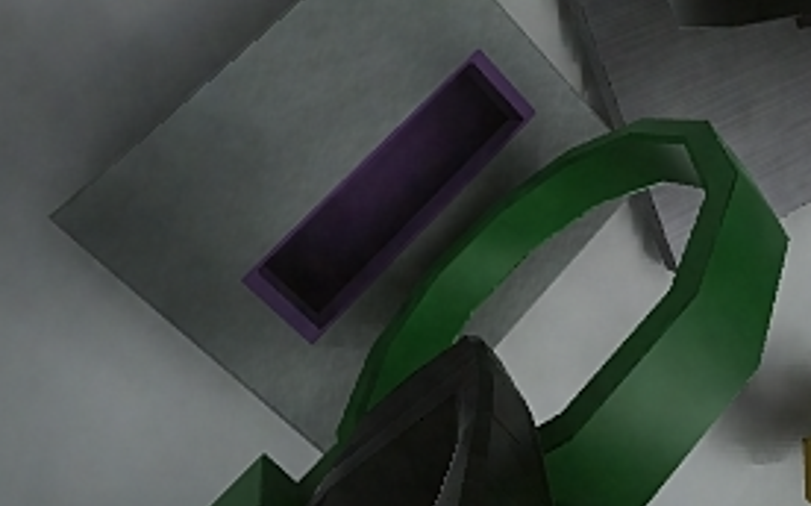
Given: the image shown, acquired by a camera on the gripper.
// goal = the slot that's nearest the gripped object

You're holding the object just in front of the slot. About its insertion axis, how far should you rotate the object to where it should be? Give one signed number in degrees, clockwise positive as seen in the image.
-1.6°
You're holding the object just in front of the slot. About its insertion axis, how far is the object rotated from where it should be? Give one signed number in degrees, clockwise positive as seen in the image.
+1.6°
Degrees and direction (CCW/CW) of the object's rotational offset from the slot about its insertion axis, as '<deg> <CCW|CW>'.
1.6 CW
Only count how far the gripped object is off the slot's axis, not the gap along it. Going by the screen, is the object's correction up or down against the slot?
The correction is up on the screen.
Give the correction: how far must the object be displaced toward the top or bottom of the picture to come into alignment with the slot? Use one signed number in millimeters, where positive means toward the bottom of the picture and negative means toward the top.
-14 mm
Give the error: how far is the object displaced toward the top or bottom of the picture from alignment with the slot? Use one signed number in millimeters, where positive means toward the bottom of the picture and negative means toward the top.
+14 mm
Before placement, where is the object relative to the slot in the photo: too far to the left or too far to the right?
It's too far to the right.
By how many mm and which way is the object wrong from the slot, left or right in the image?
16 mm right
